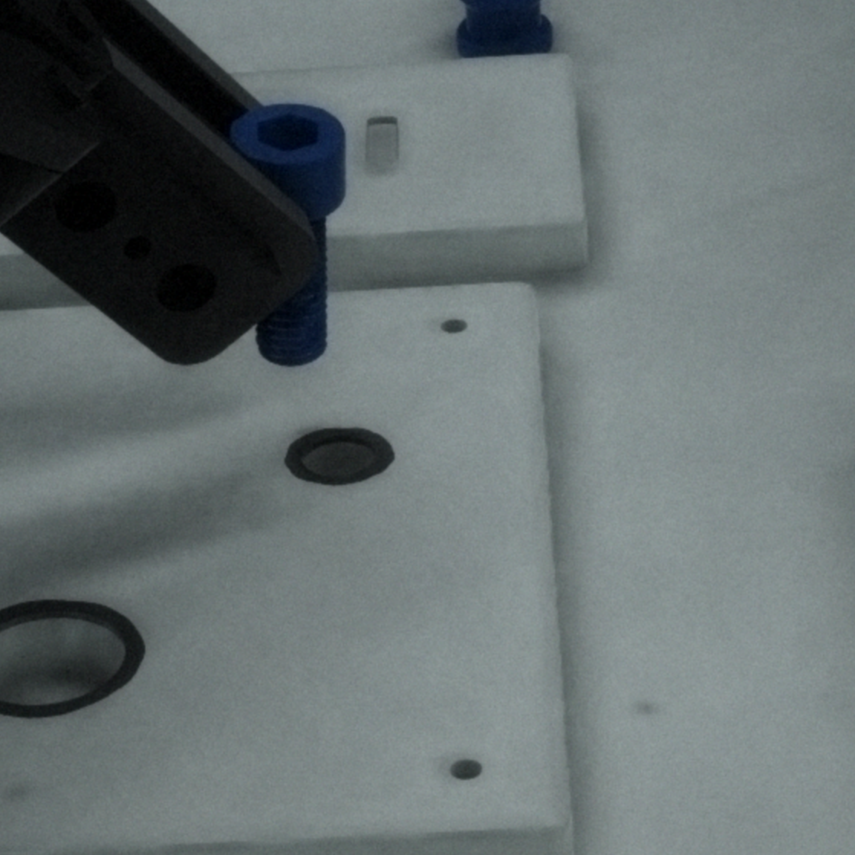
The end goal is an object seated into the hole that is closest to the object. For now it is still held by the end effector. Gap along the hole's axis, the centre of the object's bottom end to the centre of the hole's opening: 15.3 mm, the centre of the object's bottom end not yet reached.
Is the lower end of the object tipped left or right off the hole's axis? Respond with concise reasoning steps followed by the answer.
Lower end at (291,345)
20 mm back along its center line: (288,197)
If it were straight, that would be at (276,190)
The difference has a component of 11.2 px right
At about 9.01 px/mm, that's 11.2 / 9.01 = 1.2 mm
Its rear end leans asin(1.2 / 20) = 3° that way, so its lower end points left
Answer: Left
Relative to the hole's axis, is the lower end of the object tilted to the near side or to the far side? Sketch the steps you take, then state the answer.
If it were straight, the object would be seen about 60° from end-on
It's seen about 55° from end-on
Its rear end leans 60 - 55 = 5° to the near side, so its lower end points to the far side
Answer: Far side
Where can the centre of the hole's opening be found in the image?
(339,455)
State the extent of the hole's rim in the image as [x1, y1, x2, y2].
[302, 435, 376, 475]
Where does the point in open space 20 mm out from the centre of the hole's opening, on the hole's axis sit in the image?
(326,307)
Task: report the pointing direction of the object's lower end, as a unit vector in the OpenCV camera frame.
[0.00, 0.75, 0.66]
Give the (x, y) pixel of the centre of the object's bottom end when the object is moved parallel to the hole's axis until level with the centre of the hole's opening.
(301,458)
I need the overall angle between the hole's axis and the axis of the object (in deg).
6
